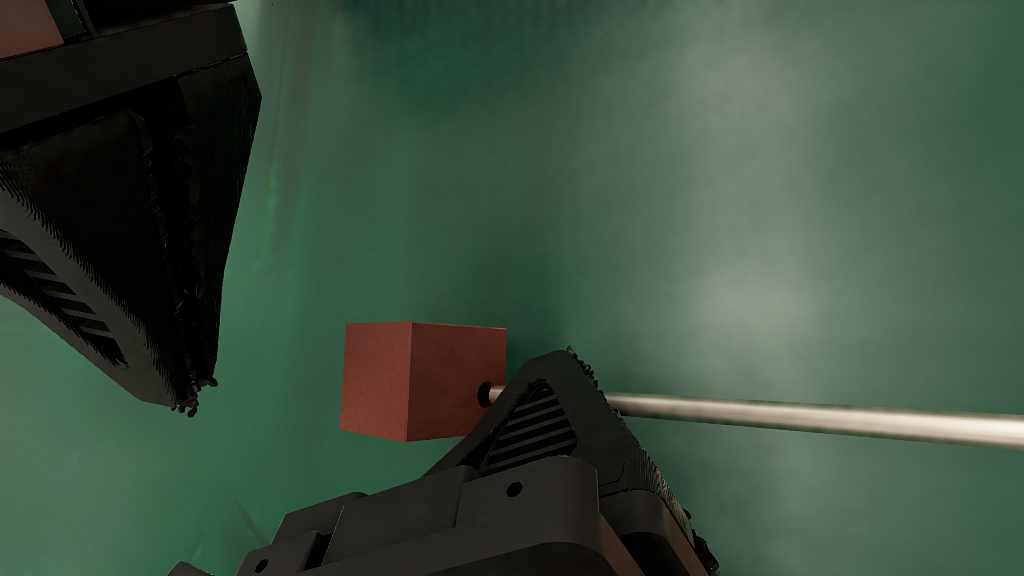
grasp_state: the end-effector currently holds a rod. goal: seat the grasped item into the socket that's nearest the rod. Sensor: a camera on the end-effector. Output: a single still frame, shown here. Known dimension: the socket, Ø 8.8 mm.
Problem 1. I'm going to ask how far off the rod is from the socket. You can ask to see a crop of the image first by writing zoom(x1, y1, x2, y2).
zoom(450, 350, 550, 450)
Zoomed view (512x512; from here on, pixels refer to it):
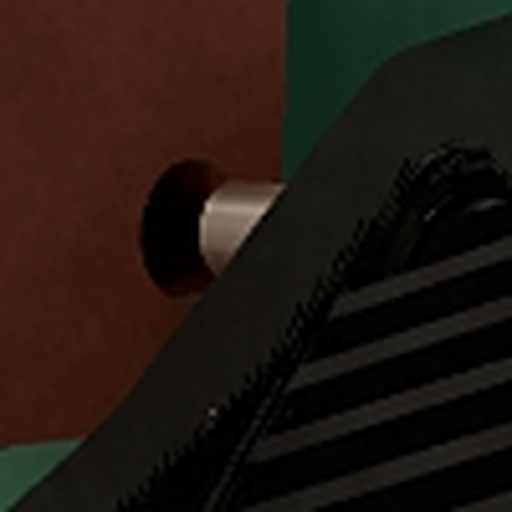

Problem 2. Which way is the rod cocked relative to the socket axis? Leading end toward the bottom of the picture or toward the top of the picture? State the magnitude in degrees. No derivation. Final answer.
1.0° down

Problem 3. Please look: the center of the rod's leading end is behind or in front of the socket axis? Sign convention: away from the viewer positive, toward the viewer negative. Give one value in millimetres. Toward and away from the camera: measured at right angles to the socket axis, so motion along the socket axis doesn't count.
-2

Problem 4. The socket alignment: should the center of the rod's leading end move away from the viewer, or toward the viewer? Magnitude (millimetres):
2 mm away
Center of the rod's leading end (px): x=226, y=230
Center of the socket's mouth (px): x=192, y=230
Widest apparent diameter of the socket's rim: 144 px
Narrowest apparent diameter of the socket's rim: 102 px
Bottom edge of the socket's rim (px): x=185, y=302
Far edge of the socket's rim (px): x=242, y=234
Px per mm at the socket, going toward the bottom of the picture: 16.2
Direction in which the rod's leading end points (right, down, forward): [-0.73, 0.07, 0.68]
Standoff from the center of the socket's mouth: 5 mm
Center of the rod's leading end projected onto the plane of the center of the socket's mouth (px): x=172, y=225
